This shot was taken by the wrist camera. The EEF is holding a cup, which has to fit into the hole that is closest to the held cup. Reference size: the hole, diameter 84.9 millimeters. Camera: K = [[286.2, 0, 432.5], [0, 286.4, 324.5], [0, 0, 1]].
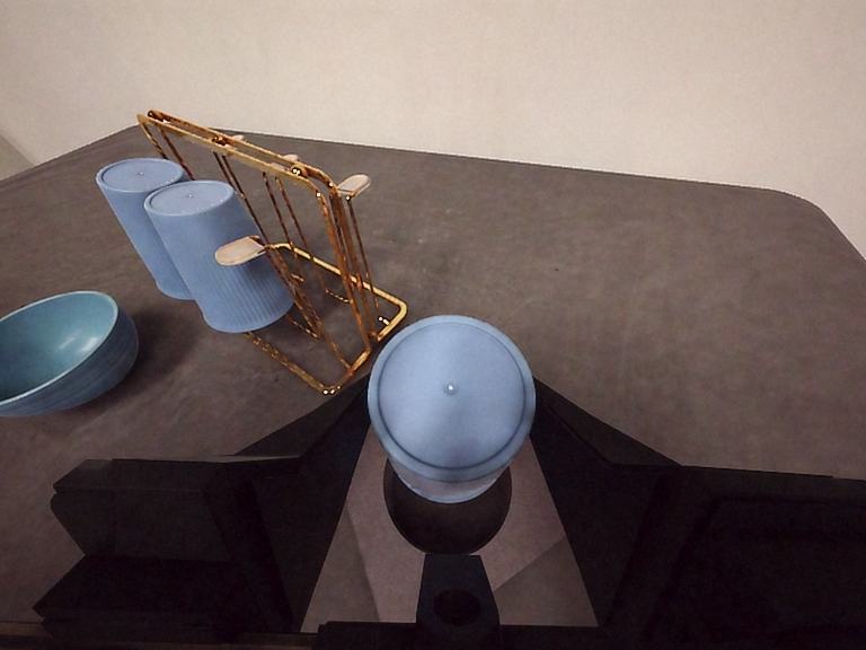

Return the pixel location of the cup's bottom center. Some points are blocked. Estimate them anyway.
(447, 429)

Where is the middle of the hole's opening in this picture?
(447, 475)

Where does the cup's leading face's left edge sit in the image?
(385, 429)

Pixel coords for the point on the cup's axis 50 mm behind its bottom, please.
(448, 416)

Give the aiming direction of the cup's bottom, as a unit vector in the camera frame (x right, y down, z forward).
[0.04, 0.45, 0.89]

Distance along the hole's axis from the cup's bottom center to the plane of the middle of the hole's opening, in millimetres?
Hard to tell when looking along the axis: about 5 to 27 mm. A look from the side would settle it.

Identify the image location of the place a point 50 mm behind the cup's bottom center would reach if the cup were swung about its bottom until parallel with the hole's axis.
(449, 399)

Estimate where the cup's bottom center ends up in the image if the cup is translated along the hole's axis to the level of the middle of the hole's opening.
(447, 436)

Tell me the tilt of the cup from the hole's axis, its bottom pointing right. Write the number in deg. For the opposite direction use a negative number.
1

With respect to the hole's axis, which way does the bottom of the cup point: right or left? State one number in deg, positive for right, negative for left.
1

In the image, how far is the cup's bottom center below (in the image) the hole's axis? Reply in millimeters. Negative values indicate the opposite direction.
-25.2

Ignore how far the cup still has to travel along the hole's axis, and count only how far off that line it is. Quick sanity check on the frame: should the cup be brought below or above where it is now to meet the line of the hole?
Below

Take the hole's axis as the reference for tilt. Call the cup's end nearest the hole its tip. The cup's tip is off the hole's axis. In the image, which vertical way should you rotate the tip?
Down

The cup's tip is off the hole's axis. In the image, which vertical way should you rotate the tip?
Down
